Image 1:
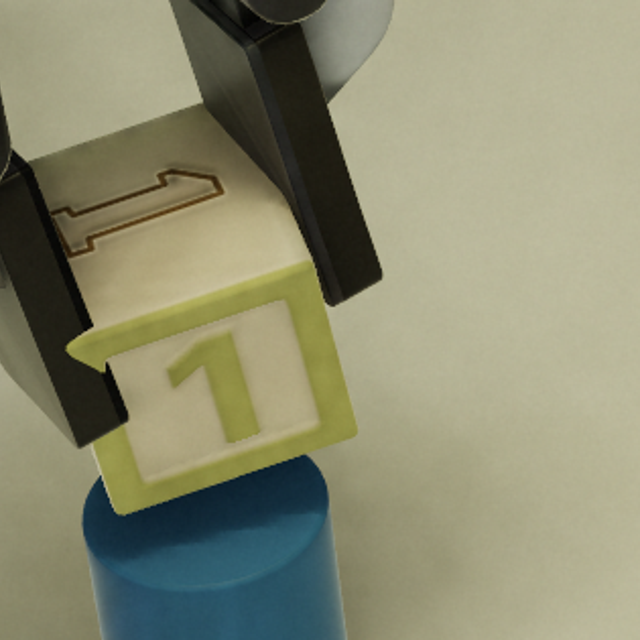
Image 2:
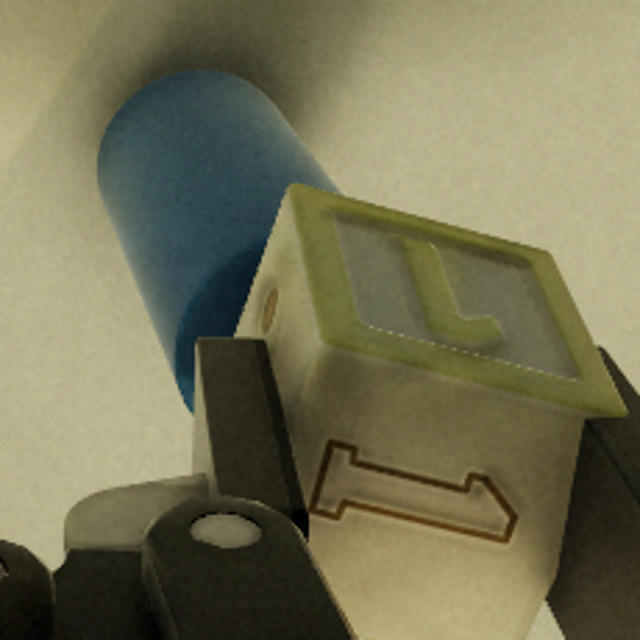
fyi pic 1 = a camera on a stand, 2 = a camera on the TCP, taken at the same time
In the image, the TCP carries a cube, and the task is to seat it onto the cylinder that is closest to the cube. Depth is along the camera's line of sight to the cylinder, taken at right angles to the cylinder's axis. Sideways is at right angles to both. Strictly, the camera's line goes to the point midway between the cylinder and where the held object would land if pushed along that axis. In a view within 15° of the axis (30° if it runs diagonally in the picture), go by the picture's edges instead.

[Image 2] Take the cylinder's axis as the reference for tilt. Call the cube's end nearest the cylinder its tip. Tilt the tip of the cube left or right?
Left
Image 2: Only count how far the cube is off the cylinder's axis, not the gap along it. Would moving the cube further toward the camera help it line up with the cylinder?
No
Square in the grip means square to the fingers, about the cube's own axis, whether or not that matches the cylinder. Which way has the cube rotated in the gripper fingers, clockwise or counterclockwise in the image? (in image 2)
Clockwise
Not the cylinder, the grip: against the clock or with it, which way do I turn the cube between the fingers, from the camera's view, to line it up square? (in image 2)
against
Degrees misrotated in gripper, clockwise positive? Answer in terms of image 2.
+14°
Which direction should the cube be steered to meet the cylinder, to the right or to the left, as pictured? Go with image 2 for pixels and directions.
It should be steered to the left.
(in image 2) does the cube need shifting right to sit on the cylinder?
no
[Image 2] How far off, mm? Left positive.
-7.7 mm
